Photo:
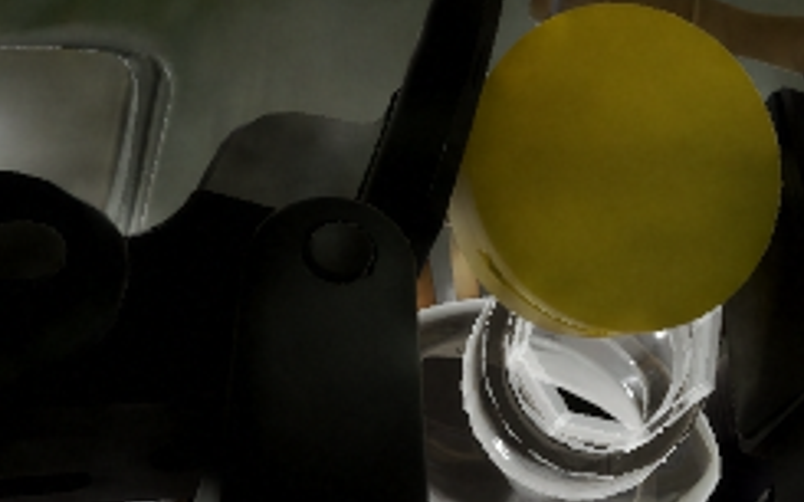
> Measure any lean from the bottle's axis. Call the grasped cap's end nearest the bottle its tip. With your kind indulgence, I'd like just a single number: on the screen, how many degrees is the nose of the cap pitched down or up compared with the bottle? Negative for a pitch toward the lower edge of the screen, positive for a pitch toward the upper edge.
+11°

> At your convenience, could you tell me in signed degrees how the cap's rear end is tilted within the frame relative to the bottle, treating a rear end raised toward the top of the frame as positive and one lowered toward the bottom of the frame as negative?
-11°

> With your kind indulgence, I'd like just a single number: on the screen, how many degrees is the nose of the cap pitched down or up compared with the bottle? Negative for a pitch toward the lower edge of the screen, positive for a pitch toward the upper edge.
+11°

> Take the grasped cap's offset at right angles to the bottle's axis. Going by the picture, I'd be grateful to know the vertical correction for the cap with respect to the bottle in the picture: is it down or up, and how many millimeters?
Down, 10.3 mm

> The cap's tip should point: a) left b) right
b

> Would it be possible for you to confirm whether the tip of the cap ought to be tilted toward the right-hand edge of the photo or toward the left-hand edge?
It ought to be tilted toward the right-hand edge.

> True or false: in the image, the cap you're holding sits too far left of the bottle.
True

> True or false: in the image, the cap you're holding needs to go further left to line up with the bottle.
False
